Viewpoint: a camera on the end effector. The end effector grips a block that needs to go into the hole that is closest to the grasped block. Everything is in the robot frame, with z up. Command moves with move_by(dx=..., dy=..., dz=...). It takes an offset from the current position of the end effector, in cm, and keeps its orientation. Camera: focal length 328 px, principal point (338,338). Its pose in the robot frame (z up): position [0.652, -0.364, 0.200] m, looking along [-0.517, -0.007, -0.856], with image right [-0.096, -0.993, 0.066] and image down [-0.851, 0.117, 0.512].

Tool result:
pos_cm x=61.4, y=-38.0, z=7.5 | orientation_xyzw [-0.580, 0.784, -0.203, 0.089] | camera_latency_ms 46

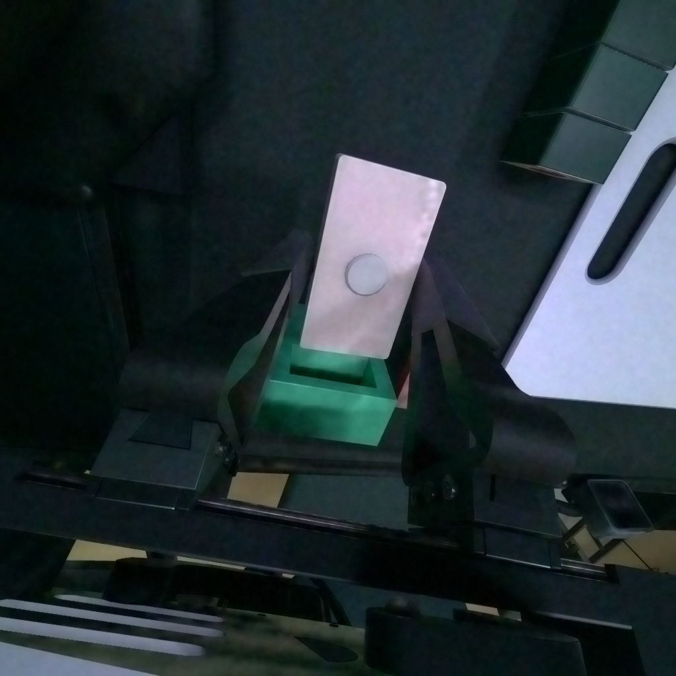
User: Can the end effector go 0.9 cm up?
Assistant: move_by(dx=0.0, dy=0.0, dz=0.9)
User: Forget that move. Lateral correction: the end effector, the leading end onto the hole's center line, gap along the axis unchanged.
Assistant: move_by(dx=-0.1, dy=-0.2, dz=-1.1)
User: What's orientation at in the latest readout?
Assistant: [-0.580, 0.784, -0.203, 0.089]
